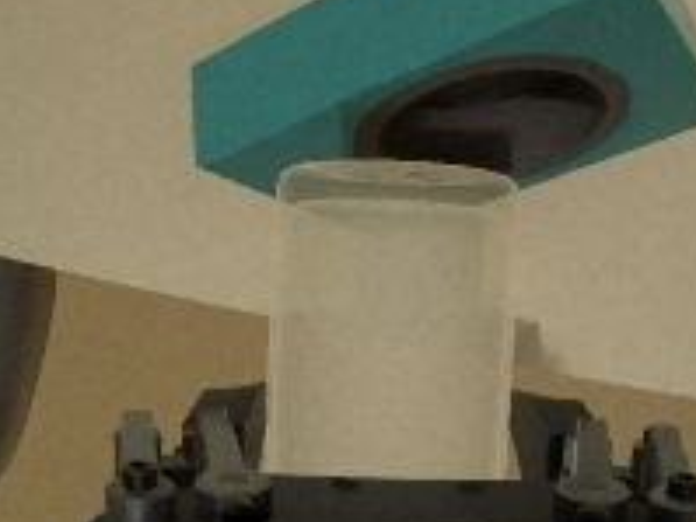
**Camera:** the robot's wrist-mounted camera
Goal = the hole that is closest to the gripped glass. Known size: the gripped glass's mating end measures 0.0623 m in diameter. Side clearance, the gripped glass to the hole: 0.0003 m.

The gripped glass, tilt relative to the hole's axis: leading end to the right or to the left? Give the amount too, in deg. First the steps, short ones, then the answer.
Leading end at [399, 173]
50 mm back along its center line: [389, 367]
If it were straight, that would be at [429, 363]
The difference has a component of 44.4 px to the left
At about 4.01 px/mm, that's 44.4 / 4.01 = 11.1 mm
Its rear end leans asin(11.1 / 50) = 13° that way, so its leading end points to the right
Final answer: Right, 13°
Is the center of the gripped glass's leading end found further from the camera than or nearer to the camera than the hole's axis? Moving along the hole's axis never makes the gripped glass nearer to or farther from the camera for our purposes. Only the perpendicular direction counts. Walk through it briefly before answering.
Leading end at [399, 173], hole at [493, 130]
Gap along the axis ≈ 10.4 mm
Pushed straight in, it lands at [393, 137]
Its miss has a component of 11.0 px nearer to the camera
Scale that way ≈ 1.65 px/mm
Offset = 11.0 / 1.65 = 6.7 mm
Final answer: Nearer
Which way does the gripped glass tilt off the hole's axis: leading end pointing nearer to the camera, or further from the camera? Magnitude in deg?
Nearer, 17°
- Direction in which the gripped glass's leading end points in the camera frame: [0.05, -1.00, 0.04]
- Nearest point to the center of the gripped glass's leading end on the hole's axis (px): [500, 165]
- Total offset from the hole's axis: 27.2 mm
